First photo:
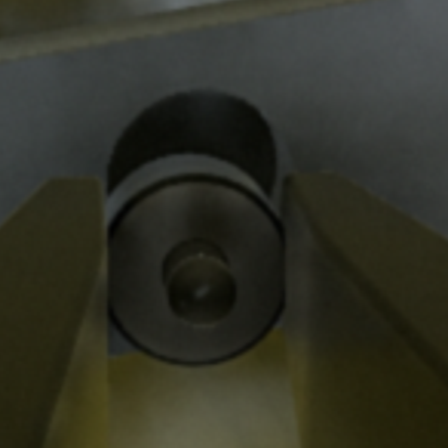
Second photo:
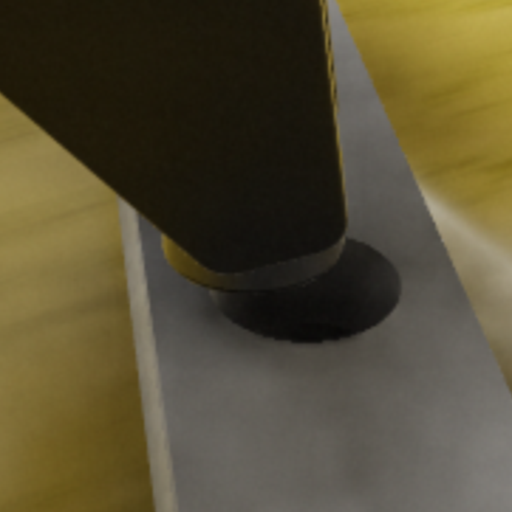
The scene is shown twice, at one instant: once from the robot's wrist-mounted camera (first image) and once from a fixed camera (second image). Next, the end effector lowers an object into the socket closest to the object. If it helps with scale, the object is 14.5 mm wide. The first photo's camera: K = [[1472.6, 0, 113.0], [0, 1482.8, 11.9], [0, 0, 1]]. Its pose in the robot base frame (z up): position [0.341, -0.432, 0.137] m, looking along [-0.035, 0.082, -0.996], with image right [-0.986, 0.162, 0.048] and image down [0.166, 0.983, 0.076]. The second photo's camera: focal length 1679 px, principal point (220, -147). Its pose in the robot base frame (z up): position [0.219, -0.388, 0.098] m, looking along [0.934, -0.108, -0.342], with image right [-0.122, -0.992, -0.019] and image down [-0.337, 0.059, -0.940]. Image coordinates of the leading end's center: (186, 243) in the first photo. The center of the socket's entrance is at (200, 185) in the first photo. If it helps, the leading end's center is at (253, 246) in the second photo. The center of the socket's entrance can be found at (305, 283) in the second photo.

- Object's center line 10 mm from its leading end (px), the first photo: (197, 277)
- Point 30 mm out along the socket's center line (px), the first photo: (253, 280)
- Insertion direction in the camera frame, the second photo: [0.02, 0.94, 0.34]
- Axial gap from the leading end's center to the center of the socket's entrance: 2.5 mm
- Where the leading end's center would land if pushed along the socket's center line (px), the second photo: (254, 273)
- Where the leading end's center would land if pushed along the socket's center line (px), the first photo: (183, 235)
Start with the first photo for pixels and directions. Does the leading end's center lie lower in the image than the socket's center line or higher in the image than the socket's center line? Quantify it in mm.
4.1 mm lower
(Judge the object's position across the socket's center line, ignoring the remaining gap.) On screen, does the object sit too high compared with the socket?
No
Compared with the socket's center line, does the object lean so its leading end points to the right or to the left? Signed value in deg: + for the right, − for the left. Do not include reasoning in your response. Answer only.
1
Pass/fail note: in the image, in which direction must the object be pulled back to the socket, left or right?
Right
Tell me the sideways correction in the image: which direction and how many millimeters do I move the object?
Right, 1.4 mm
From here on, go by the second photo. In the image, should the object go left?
No
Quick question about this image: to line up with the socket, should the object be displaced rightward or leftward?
It should be displaced rightward.
